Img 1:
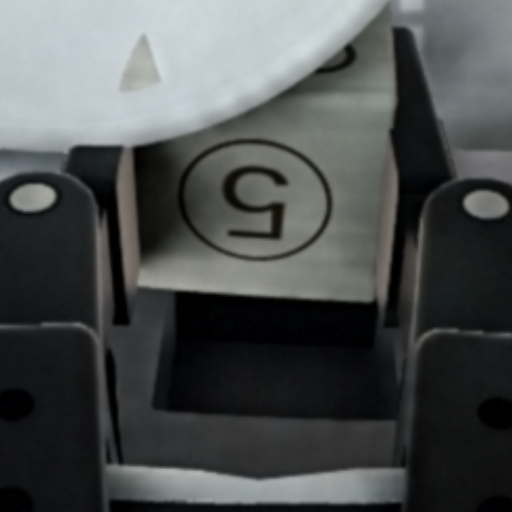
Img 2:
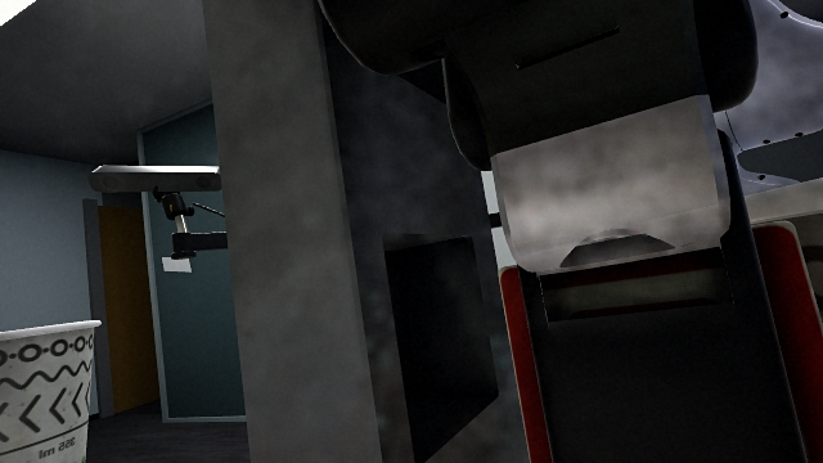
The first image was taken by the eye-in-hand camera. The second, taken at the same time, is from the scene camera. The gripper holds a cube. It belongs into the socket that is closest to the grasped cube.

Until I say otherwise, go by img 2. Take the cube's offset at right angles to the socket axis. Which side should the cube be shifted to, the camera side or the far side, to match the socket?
The camera side, 4 mm.

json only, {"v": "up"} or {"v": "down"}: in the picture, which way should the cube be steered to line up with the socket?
{"v": "up"}
